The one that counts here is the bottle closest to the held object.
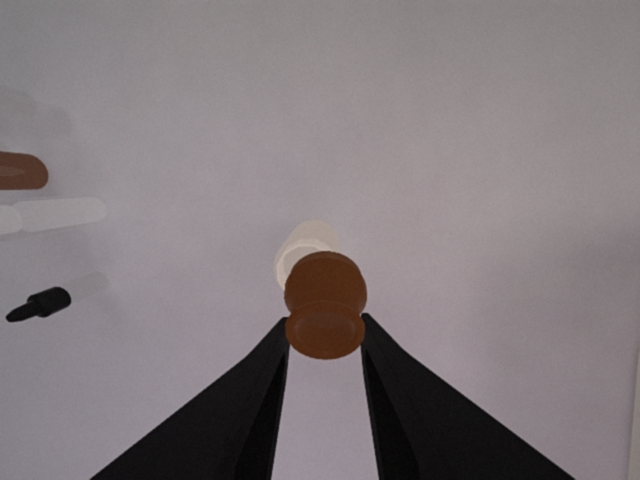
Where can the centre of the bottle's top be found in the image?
[307, 273]
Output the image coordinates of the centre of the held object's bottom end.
[325, 281]
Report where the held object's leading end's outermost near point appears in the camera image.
[331, 251]
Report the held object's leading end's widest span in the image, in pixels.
73 px
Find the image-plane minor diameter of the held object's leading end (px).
57 px
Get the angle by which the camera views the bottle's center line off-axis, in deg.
22°
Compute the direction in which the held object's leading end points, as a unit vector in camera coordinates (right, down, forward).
[0.03, -0.49, 0.87]
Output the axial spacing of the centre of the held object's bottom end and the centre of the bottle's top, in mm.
7.5 mm
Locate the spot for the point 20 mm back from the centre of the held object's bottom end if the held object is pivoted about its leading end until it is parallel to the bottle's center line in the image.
[324, 300]
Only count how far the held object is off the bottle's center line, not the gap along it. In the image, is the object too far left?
No
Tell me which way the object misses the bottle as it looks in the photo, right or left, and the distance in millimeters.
Right, 10.7 millimeters
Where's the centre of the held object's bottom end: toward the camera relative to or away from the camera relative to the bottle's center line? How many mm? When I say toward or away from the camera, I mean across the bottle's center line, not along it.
away, 0.3 mm
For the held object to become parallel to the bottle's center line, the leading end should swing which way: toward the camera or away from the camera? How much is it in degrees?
away, 15°
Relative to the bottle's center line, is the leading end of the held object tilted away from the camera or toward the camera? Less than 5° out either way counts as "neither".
toward
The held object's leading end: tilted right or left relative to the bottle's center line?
left
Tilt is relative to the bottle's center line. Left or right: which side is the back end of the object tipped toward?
Right
